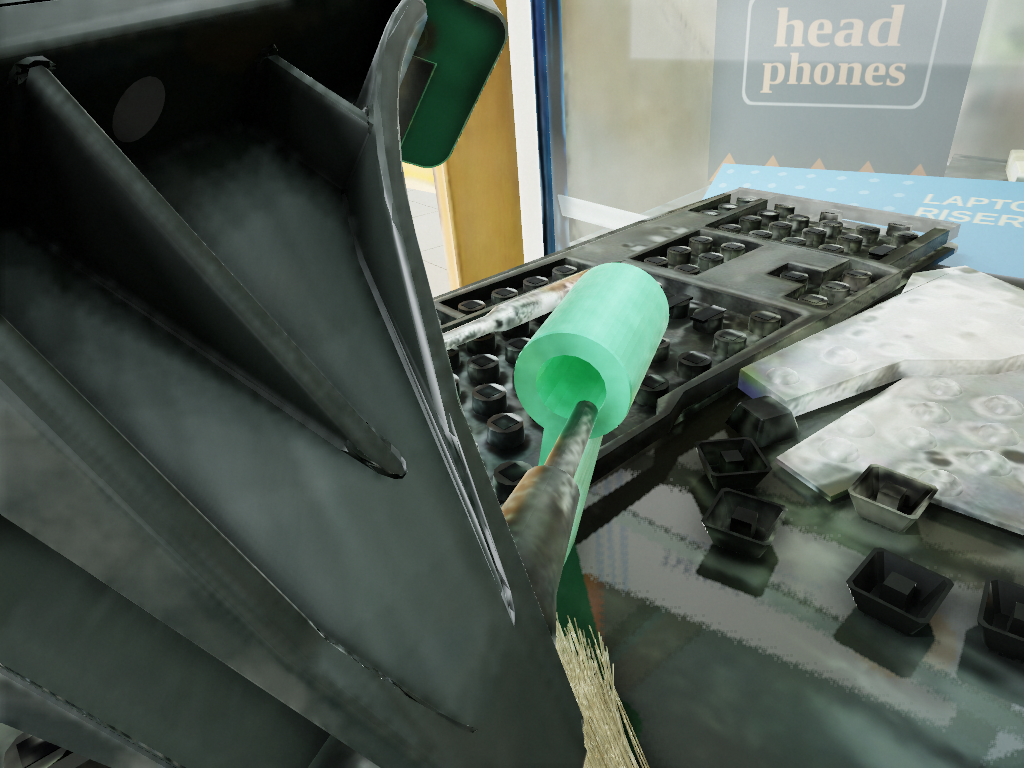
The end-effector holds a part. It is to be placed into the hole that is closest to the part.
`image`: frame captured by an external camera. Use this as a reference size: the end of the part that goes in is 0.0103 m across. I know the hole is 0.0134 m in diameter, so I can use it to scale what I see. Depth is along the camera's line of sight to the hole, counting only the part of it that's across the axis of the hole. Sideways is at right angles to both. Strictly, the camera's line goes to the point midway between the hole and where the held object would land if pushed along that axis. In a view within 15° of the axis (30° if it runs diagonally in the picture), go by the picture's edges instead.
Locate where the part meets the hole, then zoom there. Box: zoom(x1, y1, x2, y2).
zoom(490, 310, 730, 550)
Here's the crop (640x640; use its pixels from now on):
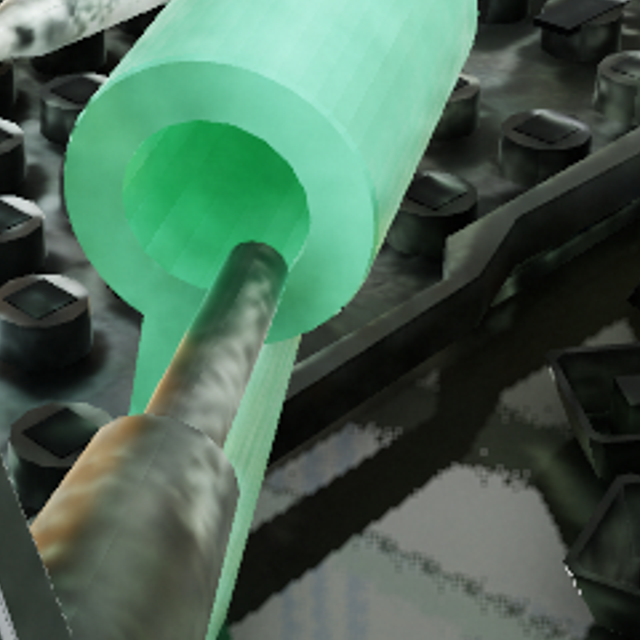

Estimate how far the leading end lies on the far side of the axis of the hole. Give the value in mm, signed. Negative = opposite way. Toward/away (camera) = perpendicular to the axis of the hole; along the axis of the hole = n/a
1

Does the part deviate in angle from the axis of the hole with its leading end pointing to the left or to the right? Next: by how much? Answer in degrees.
3° left
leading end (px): (256, 269)
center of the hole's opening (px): (214, 208)
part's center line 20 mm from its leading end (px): (175, 448)
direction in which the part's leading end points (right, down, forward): [0.32, -0.49, 0.81]
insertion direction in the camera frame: [0.36, -0.47, 0.81]
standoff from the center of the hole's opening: 3 mm
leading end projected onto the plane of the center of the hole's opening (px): (268, 248)
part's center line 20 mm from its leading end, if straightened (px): (161, 441)
